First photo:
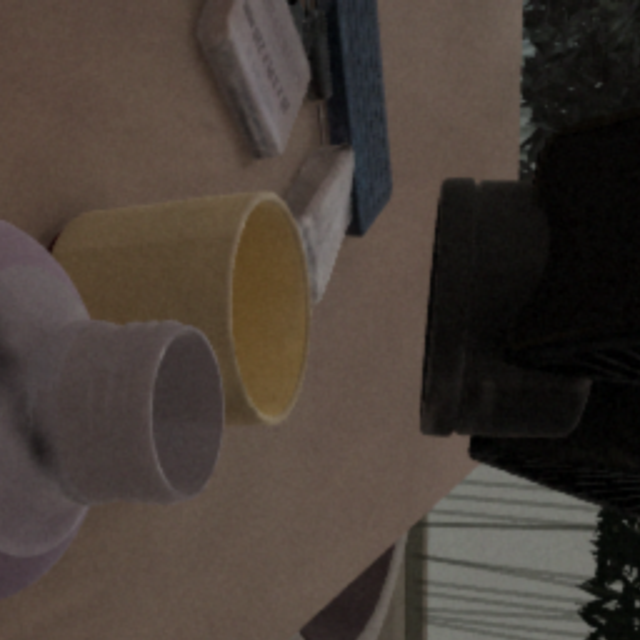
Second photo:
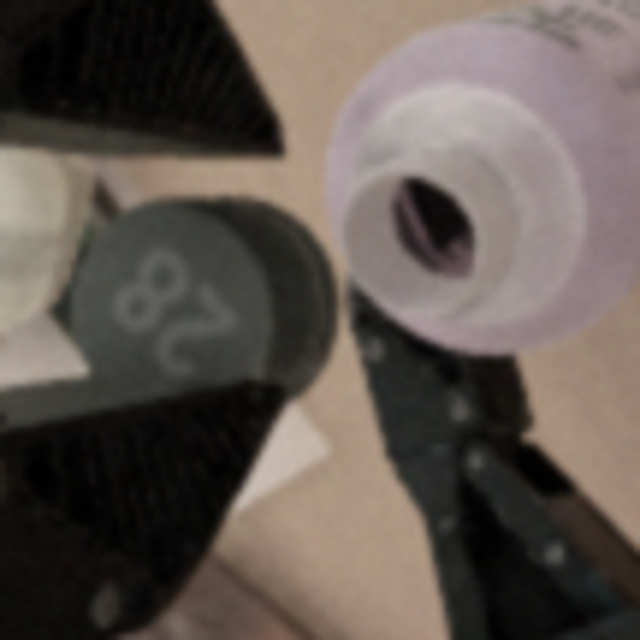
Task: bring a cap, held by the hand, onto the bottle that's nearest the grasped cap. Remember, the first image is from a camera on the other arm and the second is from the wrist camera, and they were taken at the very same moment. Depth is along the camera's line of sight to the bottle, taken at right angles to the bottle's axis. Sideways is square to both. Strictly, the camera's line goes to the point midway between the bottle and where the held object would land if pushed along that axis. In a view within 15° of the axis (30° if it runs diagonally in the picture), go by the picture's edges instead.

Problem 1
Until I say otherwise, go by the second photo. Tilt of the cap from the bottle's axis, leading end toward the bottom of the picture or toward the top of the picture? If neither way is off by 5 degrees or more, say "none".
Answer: Down
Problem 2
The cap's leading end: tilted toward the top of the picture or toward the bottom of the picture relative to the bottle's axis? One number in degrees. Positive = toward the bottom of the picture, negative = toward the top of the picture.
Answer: +13
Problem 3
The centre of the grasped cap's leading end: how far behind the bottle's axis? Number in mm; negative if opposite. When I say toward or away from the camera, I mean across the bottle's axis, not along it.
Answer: +12.4
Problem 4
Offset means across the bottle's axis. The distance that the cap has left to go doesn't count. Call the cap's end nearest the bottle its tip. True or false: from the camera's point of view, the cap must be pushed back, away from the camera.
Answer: False
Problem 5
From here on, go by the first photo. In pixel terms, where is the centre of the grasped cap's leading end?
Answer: (430, 310)
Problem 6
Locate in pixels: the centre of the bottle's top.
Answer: (189, 414)
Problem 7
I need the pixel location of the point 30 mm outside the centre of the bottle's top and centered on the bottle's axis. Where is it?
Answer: (412, 416)
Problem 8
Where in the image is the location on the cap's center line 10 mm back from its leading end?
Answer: (517, 312)
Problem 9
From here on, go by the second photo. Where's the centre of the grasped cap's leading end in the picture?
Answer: (241, 306)
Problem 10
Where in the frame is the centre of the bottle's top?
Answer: (411, 243)
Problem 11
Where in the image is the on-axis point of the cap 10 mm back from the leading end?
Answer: (200, 309)
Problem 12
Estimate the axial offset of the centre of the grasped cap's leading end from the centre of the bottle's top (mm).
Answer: 30.9
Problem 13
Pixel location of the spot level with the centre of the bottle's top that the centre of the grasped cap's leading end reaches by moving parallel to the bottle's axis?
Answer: (333, 253)
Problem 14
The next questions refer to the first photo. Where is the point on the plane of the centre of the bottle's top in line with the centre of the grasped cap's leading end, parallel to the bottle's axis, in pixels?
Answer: (201, 319)
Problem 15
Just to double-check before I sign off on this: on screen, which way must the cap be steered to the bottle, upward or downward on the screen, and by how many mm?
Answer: Downward, 12.8 mm
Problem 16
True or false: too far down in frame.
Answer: False
